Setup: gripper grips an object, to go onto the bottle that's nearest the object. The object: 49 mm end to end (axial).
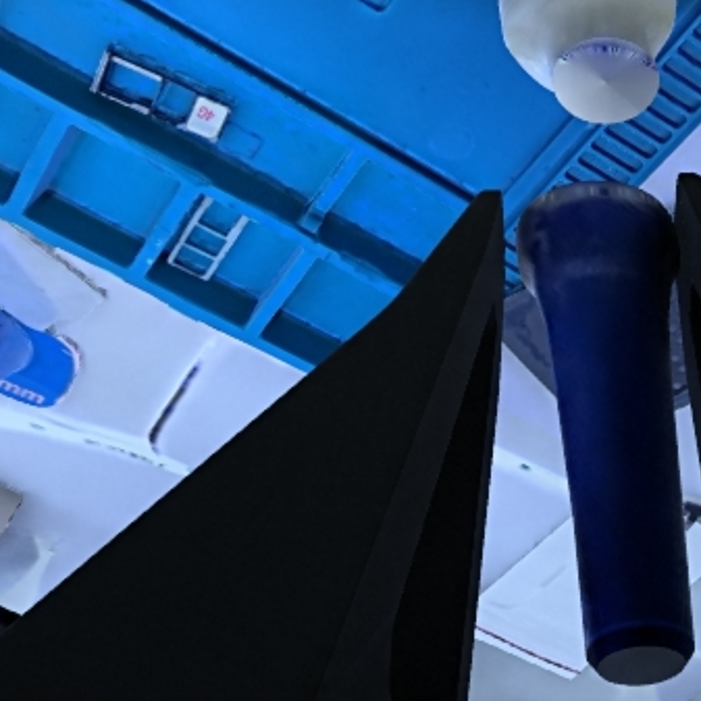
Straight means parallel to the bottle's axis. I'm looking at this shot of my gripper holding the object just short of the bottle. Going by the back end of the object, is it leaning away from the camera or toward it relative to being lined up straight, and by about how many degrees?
Away from the camera, 6°

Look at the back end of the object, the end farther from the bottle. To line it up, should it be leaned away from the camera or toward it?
Toward it

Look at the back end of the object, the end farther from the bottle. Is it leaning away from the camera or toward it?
Away

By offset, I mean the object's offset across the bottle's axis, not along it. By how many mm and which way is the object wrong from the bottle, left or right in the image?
3 mm left

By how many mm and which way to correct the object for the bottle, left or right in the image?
3 mm right

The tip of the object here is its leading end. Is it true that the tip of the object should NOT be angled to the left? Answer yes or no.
yes

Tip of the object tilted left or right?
Left

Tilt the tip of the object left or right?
Right

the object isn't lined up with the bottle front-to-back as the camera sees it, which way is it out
back, away from the camera

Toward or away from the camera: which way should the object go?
Toward the camera
